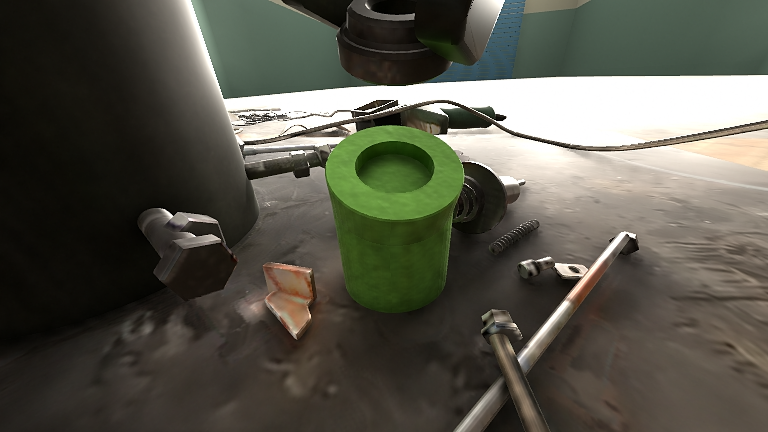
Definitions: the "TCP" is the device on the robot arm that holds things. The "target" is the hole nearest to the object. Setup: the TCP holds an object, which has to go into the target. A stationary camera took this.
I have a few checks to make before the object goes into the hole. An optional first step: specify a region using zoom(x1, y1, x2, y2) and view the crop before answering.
zoom(220, 0, 530, 310)
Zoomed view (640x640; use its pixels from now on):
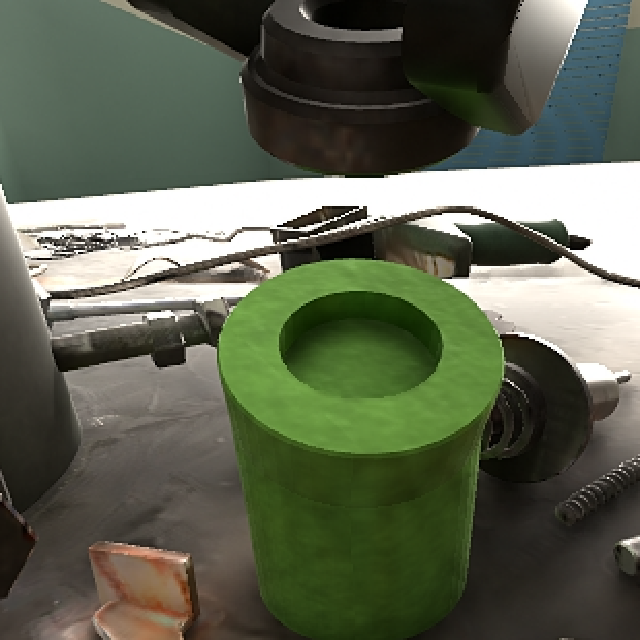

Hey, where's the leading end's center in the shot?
[363, 122]

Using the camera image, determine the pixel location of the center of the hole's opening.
[360, 340]

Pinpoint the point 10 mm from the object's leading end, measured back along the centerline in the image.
[366, 7]

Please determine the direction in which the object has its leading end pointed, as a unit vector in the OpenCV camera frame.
[0.01, 0.56, 0.83]

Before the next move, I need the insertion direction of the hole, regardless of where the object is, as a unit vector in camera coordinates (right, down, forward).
[-0.02, 0.60, 0.80]

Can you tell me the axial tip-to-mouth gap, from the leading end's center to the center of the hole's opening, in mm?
30.8

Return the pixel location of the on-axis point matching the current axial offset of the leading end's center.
[377, 126]

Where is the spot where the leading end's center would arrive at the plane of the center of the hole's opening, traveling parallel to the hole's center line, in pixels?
[351, 336]

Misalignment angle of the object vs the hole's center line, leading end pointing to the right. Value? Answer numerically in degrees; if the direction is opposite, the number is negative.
1

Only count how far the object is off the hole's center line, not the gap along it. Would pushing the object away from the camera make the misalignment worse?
Yes

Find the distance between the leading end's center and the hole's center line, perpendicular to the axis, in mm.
1.7

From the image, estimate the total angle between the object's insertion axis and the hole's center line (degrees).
3
